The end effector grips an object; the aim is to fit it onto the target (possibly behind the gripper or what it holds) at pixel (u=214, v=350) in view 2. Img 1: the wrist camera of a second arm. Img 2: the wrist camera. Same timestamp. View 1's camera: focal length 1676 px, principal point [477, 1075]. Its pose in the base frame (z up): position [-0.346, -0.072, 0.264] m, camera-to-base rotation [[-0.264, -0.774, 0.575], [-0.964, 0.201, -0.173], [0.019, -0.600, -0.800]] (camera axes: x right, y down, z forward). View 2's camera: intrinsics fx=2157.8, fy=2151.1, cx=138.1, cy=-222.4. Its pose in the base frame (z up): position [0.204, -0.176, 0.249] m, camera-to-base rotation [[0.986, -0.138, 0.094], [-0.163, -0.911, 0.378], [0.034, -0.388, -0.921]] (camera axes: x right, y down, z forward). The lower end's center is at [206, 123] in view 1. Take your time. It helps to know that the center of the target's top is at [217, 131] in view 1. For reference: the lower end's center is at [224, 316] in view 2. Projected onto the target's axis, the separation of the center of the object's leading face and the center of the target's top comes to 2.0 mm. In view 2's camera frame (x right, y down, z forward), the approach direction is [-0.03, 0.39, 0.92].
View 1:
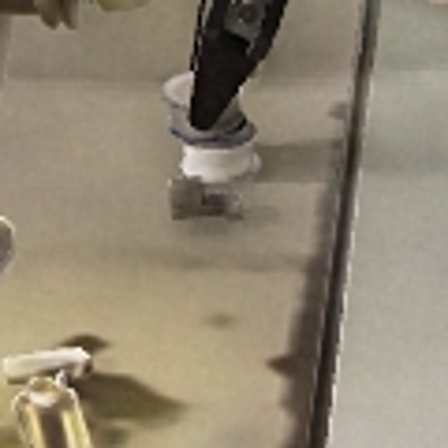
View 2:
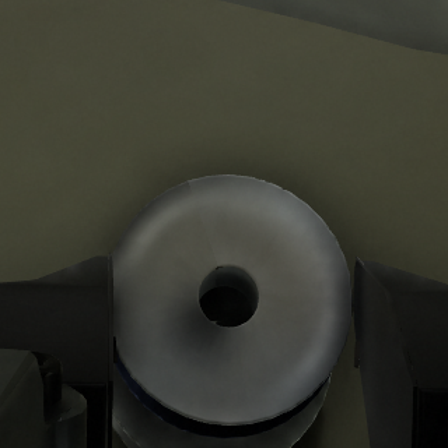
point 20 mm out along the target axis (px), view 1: [210, 64]
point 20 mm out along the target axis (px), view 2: [227, 321]
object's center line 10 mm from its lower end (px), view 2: [228, 297]
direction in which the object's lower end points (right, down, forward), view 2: [-0.01, 0.42, 0.91]
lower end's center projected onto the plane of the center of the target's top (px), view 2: [222, 318]
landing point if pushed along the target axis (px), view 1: [207, 130]
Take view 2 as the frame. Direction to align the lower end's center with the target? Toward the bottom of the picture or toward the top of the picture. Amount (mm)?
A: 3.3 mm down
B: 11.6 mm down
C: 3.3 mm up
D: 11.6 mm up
A
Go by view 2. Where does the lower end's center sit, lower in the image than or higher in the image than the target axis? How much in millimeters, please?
3.3 mm higher
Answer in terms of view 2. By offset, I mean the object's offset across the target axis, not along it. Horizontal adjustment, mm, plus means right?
-0.9 mm
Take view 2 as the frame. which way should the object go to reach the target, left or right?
left
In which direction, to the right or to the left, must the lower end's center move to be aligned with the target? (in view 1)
right
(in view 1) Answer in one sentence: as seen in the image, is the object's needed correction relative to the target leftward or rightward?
Its needed correction is rightward.
